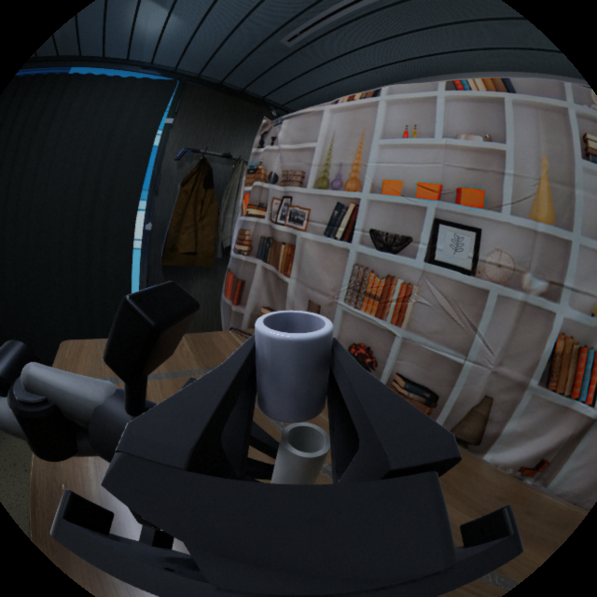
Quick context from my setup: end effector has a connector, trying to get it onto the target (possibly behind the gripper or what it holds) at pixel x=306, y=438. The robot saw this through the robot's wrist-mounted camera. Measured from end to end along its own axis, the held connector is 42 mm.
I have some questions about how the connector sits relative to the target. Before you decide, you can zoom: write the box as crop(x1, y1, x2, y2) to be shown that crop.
crop(210, 300, 450, 540)
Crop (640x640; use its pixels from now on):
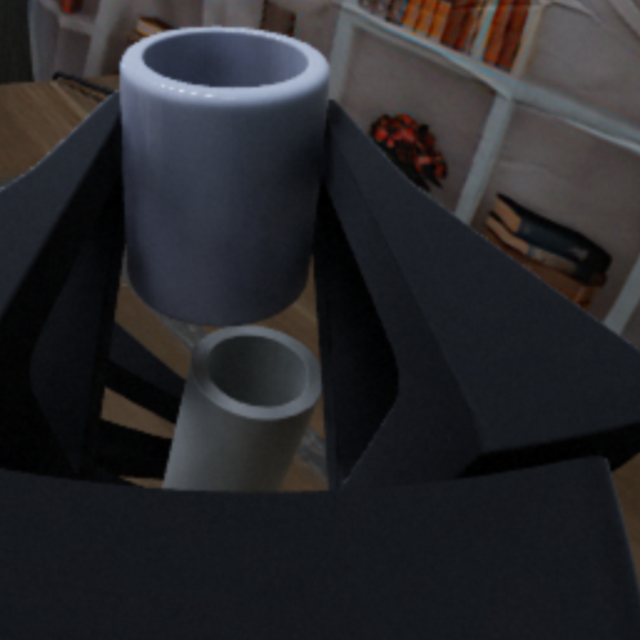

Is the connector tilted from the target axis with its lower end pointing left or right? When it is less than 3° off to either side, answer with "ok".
right

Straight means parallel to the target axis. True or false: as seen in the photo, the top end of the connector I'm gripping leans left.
True

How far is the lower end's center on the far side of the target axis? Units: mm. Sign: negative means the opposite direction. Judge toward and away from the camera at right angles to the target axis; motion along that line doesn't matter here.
5.3

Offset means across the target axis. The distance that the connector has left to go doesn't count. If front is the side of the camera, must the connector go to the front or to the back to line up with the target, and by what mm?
To the front, 5.3 mm.

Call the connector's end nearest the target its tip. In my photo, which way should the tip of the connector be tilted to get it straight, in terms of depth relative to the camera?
Toward the camera

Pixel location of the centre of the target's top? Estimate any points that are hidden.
(258, 368)

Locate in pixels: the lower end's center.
(217, 269)

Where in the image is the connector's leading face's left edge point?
(131, 256)

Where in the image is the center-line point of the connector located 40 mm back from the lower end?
(225, 69)

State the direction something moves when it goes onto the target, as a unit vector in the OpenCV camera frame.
[-0.18, 0.96, 0.24]

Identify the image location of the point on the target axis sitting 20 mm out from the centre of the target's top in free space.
(280, 292)

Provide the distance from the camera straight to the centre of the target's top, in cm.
13.3 cm

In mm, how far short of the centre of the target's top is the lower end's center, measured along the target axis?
17.8 mm

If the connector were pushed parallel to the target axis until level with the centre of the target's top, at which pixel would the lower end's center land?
(203, 337)
